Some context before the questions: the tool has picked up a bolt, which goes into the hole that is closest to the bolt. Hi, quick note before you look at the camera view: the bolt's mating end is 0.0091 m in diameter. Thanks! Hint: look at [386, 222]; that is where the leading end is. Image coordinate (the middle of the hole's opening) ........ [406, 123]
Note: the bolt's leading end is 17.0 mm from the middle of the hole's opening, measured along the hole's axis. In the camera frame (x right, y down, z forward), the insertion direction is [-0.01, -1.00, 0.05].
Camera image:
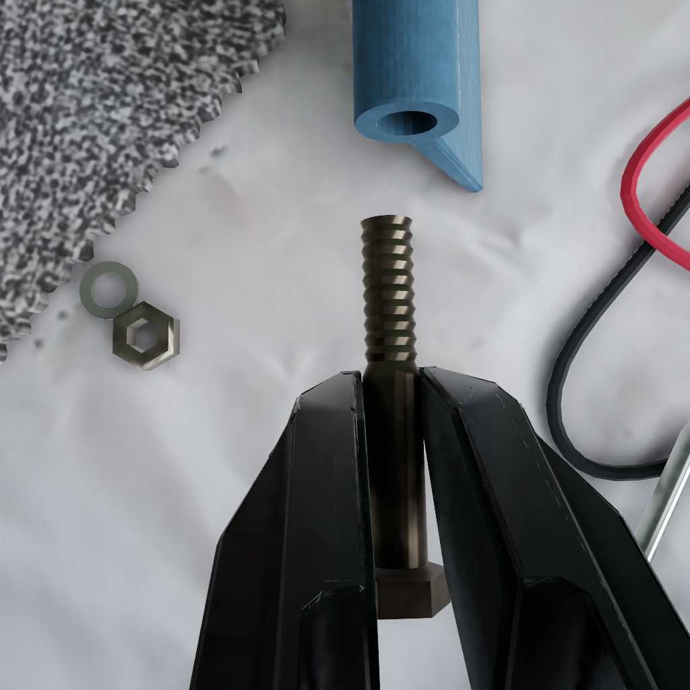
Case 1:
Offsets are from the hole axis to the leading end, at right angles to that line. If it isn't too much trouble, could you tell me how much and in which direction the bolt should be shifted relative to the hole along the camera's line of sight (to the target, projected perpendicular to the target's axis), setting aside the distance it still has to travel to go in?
3 mm away from the camera
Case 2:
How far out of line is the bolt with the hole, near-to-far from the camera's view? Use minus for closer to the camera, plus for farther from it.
-3 mm
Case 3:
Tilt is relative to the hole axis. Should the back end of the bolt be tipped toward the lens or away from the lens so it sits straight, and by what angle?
Away from the lens, 2°
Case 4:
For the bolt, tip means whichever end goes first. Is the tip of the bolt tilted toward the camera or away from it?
away
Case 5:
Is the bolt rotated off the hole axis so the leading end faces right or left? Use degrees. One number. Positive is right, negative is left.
-1
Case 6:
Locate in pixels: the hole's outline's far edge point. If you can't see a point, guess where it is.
[406, 135]
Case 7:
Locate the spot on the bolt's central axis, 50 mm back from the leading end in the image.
[397, 542]
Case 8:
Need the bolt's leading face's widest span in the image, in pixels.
53 px
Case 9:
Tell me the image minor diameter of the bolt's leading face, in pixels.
14 px
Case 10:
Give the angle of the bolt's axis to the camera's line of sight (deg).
74°
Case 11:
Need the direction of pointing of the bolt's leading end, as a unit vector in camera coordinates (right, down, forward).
[-0.03, -1.00, 0.08]
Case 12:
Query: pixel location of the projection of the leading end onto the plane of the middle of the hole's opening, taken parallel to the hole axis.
[384, 118]
